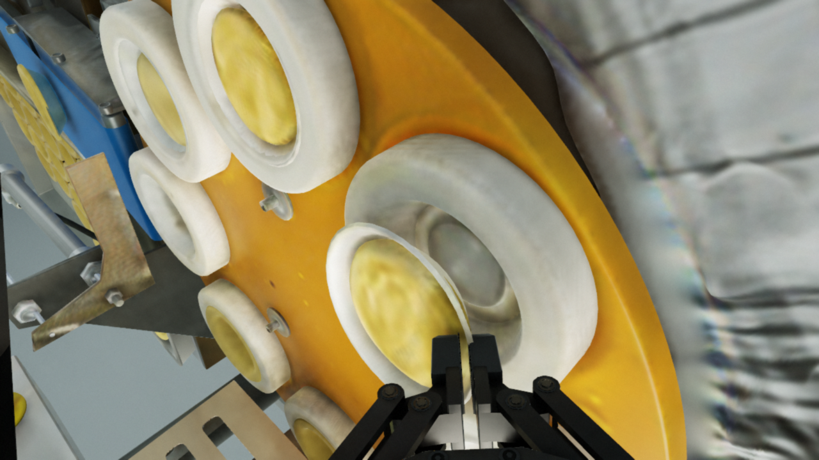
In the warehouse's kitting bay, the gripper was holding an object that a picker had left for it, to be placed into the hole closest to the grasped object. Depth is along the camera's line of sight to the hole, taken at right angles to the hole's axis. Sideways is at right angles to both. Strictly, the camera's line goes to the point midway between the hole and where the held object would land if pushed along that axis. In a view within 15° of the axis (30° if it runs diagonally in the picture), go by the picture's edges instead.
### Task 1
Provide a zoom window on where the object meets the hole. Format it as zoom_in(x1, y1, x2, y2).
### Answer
zoom_in(250, 110, 570, 430)
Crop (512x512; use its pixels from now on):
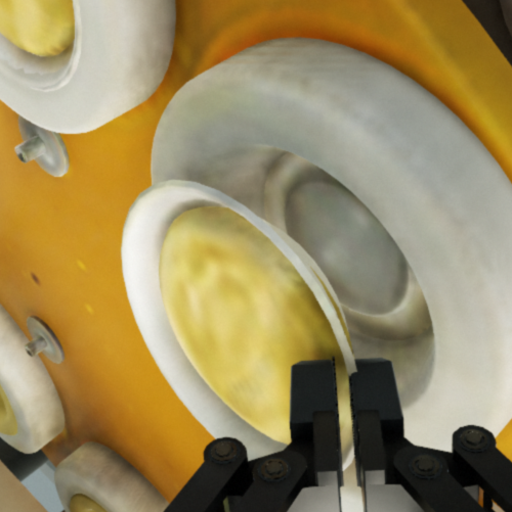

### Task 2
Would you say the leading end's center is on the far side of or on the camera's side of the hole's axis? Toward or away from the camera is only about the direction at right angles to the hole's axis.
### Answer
far side

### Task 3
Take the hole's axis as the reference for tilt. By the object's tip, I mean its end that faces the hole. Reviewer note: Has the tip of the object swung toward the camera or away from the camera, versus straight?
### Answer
The tip has swung 4° away from the camera.

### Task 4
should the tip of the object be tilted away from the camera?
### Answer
no

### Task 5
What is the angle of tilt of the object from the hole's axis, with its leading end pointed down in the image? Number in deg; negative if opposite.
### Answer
3

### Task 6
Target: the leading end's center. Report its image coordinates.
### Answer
[272, 306]

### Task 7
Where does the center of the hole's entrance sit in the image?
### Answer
[303, 284]

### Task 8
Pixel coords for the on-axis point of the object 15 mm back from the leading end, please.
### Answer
[226, 338]

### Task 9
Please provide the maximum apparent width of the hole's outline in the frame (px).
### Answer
315 px

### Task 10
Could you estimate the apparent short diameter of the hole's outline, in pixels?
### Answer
170 px

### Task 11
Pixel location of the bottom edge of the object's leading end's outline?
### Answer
[335, 395]

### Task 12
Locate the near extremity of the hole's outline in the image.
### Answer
[381, 224]

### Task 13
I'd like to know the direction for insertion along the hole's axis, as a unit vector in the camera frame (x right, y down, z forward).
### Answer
[0.69, -0.46, 0.56]

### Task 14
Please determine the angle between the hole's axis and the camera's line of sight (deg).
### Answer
57 deg

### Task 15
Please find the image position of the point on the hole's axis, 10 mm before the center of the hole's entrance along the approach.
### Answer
[273, 308]

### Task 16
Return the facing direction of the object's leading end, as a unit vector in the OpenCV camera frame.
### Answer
[0.70, -0.39, 0.60]

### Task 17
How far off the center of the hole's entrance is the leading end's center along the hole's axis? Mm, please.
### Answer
4.4 mm

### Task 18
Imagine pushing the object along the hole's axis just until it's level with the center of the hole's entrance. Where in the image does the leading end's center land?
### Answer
[285, 296]

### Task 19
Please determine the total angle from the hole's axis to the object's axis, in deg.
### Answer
5 deg
